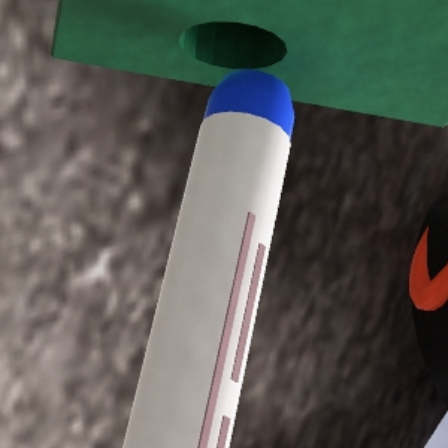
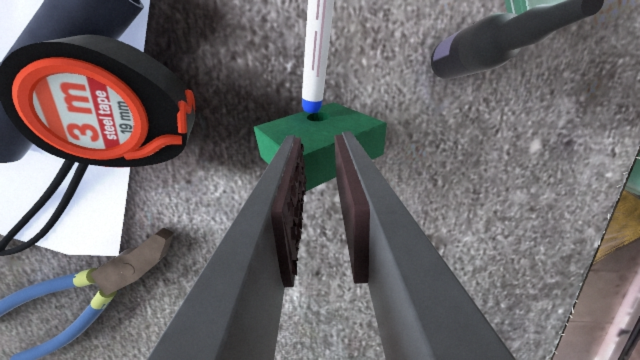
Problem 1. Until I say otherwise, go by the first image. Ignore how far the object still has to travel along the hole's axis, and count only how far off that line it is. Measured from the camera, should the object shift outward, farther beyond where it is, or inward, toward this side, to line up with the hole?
Inward
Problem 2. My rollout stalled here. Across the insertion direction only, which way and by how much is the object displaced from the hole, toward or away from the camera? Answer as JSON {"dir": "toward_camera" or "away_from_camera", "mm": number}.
{"dir": "away_from_camera", "mm": 2.0}
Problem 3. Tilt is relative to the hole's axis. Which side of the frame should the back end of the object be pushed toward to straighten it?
Right
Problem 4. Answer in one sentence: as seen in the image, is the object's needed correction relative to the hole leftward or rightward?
Its needed correction is leftward.
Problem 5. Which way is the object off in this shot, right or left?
It's off to the right.
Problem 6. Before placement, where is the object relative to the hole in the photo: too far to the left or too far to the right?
It's too far to the right.
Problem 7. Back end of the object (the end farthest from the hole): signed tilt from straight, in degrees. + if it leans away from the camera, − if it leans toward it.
-7.7°
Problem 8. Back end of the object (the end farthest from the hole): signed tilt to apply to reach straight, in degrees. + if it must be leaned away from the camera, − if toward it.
7.7°
